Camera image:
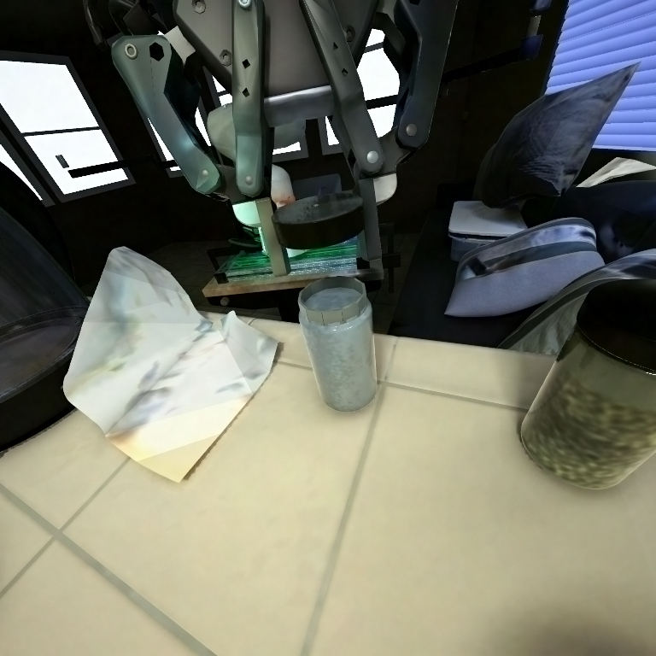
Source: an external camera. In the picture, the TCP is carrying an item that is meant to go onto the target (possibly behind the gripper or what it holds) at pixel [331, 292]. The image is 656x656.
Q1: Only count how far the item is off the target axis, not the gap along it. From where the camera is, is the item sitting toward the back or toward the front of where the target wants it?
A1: back
